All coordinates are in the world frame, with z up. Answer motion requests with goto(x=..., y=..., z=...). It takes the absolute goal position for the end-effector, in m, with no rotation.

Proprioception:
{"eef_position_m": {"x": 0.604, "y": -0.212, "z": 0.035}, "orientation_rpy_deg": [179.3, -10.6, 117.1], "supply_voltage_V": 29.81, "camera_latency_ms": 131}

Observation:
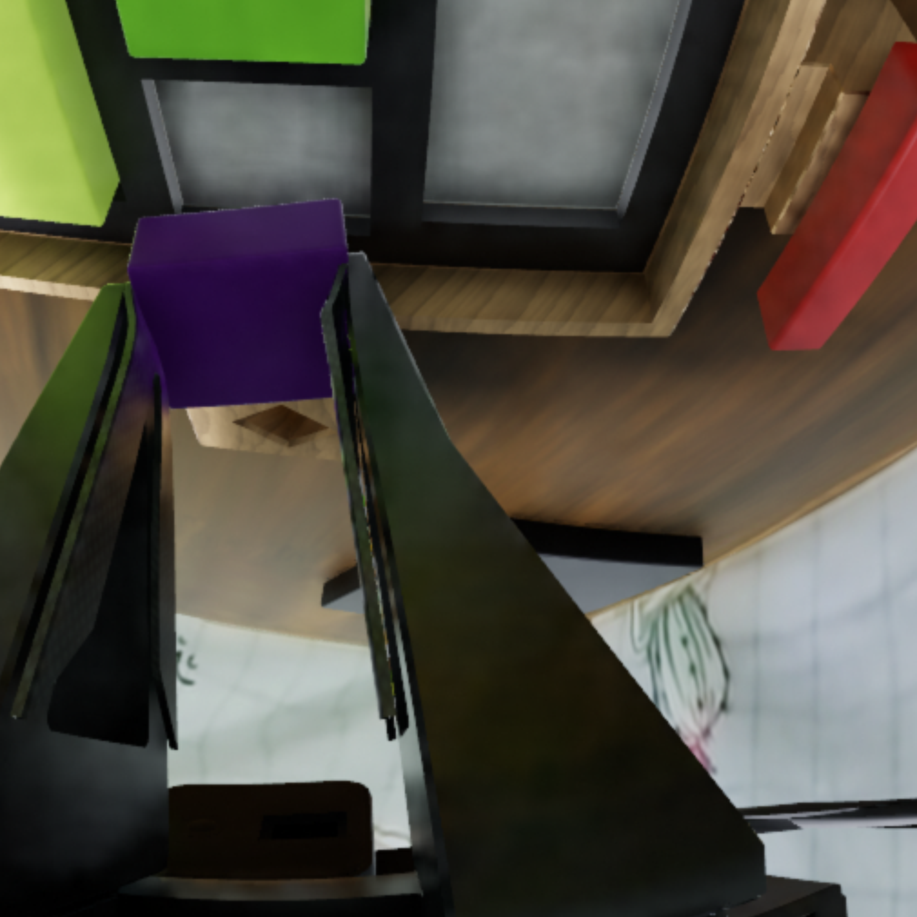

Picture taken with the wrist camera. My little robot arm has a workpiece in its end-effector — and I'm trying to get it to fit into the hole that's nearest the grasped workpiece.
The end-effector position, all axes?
{"x": 0.604, "y": -0.212, "z": 0.035}

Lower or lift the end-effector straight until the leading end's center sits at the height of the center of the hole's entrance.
goto(x=0.604, y=-0.212, z=0.024)
